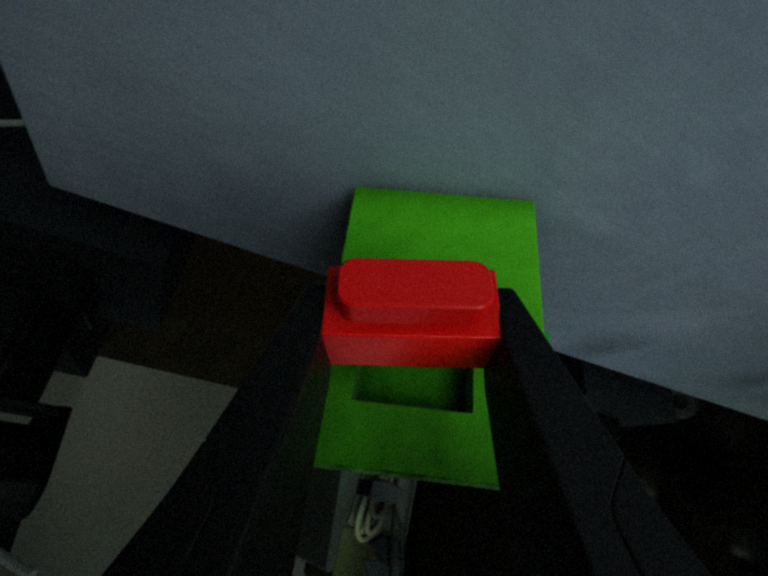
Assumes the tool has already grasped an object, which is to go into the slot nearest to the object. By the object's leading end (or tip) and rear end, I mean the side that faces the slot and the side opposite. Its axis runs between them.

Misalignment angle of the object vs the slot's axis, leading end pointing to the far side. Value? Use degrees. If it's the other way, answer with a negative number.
-3
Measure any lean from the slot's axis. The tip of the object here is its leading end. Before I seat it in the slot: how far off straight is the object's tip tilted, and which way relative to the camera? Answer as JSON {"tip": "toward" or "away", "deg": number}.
{"tip": "toward", "deg": 3}
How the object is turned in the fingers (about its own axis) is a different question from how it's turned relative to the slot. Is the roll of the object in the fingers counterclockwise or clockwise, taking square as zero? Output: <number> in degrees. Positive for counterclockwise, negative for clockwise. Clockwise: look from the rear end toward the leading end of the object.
+1
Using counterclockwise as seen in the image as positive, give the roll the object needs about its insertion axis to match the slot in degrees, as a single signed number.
-5
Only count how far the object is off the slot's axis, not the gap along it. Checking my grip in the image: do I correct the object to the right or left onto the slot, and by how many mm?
Right, 3.6 mm
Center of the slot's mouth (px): [414, 378]
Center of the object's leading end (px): [406, 334]
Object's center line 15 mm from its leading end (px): [410, 301]
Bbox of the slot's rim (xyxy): [351, 345, 473, 413]
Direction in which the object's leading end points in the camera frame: [0.00, 0.51, 0.86]
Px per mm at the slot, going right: 3.5
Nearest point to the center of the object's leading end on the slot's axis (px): [422, 337]
